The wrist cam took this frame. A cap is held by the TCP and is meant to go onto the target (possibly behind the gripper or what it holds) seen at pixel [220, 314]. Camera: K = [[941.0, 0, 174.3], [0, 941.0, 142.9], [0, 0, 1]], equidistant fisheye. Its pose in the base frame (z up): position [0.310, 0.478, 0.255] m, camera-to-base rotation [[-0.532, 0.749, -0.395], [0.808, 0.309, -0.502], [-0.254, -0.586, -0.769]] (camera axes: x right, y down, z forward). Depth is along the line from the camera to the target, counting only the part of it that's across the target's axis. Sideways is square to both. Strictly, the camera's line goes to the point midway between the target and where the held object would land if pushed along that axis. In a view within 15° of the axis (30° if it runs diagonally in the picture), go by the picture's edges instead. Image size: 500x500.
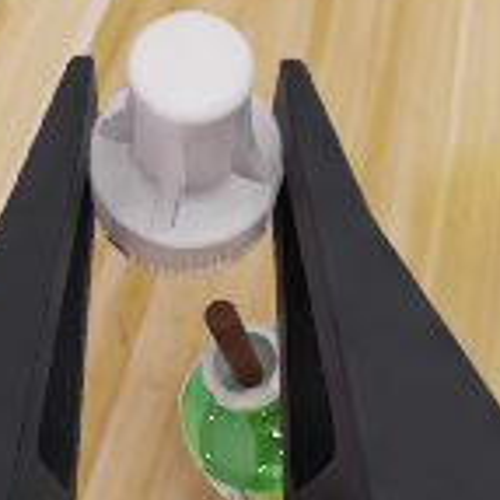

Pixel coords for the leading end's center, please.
(184, 186)

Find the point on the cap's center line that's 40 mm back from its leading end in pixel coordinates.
(191, 65)

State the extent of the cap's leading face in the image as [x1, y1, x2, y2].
[90, 102, 277, 276]

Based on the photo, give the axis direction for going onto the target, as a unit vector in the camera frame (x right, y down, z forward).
[0.25, 0.59, 0.77]

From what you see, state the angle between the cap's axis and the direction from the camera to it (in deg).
21°

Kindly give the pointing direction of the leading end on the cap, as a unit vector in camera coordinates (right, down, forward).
[-0.01, 0.40, 0.92]

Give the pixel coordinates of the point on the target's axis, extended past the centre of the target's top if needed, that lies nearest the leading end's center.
(148, 166)

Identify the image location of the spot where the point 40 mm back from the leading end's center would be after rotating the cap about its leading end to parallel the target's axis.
(105, 10)

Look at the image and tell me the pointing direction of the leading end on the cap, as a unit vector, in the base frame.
[-0.06, -0.35, -0.94]

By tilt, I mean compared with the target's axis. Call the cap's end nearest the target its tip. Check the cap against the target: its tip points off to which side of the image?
Left

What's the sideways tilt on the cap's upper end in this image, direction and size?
Right, 9°

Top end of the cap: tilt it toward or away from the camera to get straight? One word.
away

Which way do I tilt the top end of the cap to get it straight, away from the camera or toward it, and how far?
Away from the camera, 18 degrees

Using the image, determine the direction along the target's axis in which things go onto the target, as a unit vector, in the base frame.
[0.00, 0.00, -1.00]

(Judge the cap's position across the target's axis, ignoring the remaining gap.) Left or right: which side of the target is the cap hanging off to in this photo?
right

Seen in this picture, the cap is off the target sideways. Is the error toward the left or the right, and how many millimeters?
Toward the right, 3.9 mm

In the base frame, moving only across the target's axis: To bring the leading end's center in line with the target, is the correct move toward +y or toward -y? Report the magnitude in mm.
-y, 7.8 mm

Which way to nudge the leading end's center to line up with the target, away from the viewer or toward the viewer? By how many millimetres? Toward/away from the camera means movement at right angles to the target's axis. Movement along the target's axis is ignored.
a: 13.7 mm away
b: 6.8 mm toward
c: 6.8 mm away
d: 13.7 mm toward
c

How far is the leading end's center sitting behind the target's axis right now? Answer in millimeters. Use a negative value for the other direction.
-6.8
